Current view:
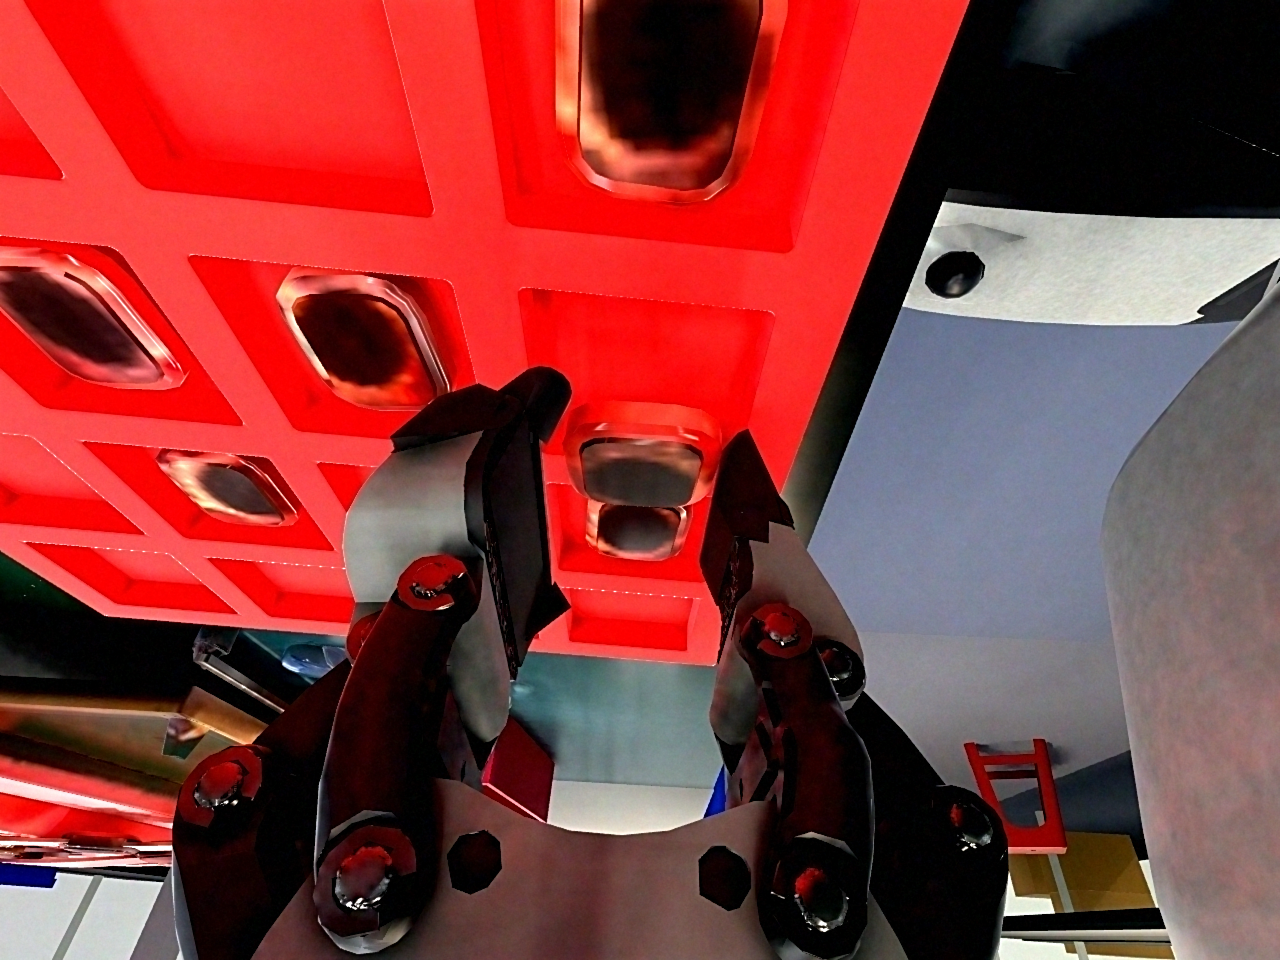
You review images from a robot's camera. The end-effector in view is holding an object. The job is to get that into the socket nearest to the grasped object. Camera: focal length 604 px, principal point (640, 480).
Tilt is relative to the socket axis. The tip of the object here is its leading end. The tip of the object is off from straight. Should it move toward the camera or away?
away
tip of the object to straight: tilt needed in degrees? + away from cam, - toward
+12°
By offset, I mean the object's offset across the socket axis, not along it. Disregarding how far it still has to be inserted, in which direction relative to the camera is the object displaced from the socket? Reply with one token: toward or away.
away
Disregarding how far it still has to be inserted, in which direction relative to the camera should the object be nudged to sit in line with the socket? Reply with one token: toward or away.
toward
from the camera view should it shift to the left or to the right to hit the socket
to the left
